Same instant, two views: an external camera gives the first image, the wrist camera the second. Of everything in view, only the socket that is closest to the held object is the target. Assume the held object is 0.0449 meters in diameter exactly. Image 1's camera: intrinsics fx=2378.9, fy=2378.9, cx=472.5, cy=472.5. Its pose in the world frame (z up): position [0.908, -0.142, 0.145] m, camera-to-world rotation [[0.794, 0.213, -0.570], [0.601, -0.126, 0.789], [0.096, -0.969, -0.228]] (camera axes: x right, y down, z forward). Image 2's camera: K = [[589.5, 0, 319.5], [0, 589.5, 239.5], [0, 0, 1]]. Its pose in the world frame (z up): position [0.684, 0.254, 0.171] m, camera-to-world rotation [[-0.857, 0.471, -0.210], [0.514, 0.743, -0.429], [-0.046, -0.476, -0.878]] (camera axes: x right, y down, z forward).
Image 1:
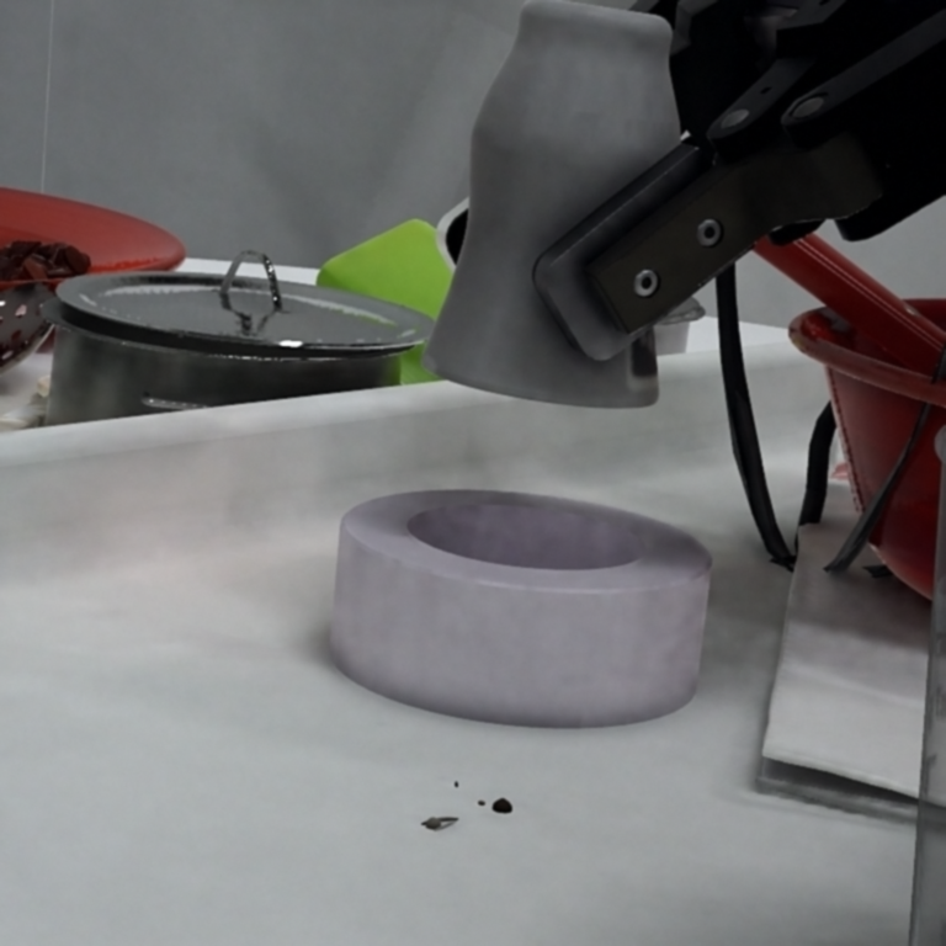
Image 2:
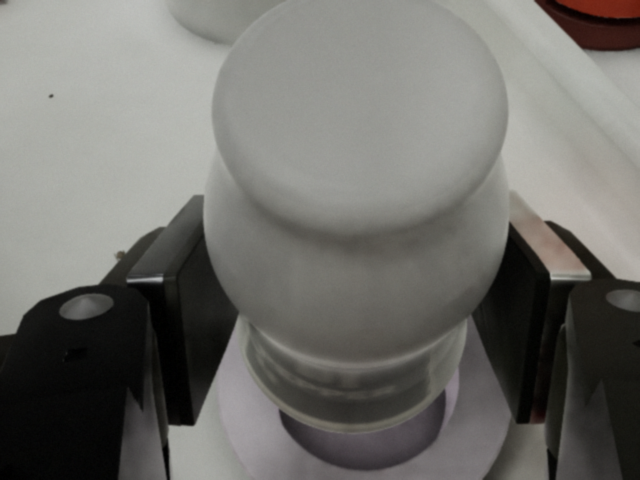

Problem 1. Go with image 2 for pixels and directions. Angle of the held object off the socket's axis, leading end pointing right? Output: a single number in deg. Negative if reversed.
-0.8
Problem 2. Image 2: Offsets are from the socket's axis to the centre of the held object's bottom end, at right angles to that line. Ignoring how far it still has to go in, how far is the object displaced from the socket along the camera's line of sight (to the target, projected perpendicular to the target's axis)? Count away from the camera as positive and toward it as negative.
+1.9 mm
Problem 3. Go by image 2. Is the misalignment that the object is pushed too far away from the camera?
Yes
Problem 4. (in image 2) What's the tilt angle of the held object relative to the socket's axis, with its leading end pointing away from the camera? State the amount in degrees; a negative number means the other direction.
3.5
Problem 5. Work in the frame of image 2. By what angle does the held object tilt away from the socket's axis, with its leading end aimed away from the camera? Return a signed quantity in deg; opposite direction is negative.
3.5
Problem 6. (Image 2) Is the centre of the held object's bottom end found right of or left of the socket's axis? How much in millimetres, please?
3.0 mm left
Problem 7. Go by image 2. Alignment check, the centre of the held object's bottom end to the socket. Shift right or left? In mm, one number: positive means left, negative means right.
-3.0
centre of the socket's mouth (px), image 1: (526, 535)
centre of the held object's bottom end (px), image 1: (538, 382)
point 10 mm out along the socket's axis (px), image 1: (532, 485)
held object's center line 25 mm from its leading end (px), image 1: (559, 250)
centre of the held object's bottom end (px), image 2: (350, 314)
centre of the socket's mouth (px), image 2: (362, 369)
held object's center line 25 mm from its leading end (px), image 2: (352, 266)
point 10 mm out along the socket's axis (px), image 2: (363, 356)
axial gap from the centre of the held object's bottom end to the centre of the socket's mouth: 30.5 mm
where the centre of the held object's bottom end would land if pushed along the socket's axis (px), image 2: (350, 360)
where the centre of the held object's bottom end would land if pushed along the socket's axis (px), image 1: (522, 540)
